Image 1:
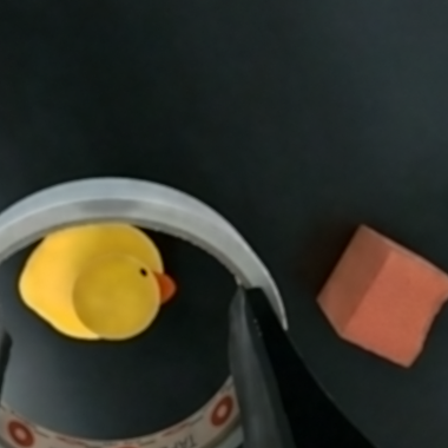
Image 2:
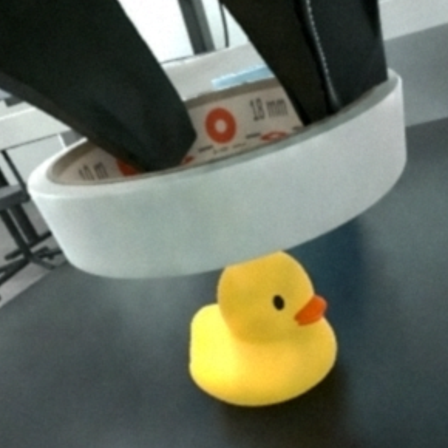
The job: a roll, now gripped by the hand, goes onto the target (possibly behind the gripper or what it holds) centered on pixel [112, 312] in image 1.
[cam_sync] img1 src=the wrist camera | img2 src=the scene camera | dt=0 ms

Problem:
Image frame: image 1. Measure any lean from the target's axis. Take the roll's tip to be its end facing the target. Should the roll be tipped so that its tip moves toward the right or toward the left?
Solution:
Its tip should move toward the right.
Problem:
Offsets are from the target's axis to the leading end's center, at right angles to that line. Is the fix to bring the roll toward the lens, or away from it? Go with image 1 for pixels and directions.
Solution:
Away from the lens, 0.6 mm.
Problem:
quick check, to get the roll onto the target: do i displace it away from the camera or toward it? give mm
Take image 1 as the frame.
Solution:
away from the camera, 0.6 mm
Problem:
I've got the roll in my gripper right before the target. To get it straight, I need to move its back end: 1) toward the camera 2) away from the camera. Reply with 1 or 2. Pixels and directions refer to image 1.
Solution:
1
